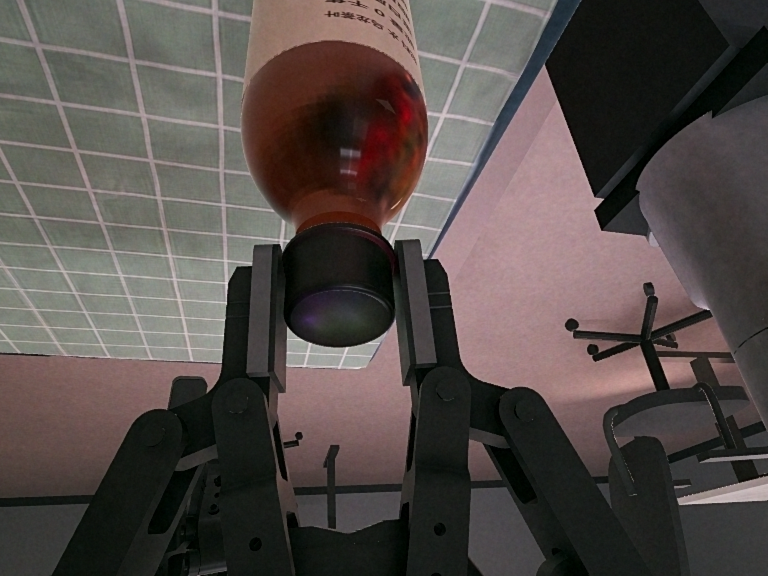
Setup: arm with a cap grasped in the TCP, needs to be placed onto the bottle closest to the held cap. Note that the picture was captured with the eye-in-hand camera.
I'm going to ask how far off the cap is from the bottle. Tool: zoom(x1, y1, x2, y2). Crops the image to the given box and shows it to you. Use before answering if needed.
zoom(260, 150, 470, 360)
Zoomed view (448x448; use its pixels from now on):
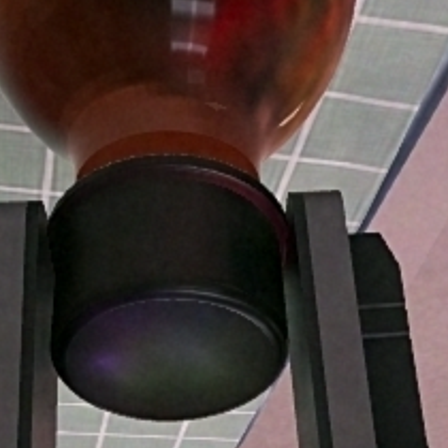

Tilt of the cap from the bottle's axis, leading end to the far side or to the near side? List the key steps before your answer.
Leading end at (169, 240)
20 mm back along its center line: (170, 357)
If it were straight, that would be at (172, 368)
The difference has a component of 9.3 px to the near side
At about 3.64 px/mm, that's 9.3 / 3.64 = 2.6 mm
Its rear end leans asin(2.6 / 20) = 7° that way, so its leading end points to the far side
Answer: Far side

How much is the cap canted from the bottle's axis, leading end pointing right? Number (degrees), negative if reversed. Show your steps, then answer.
Leading end at (169, 240)
20 mm back along its center line: (170, 357)
If it were straight, that would be at (172, 368)
The difference has a component of 1.8 px left
At about 7.83 px/mm, that's 1.8 / 7.83 = 0.2 mm
Its rear end leans asin(0.2 / 20) = 1° that way, so its leading end points right
Answer: 1
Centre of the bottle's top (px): (168, 190)
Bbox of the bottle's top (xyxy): [74, 130, 260, 242]
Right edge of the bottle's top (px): (261, 189)
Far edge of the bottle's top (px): (169, 243)
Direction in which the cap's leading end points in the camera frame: [-0.06, -0.78, 0.62]
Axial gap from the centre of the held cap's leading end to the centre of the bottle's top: 8.2 mm
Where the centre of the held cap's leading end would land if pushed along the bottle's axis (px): (168, 192)
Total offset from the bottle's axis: 0.5 mm
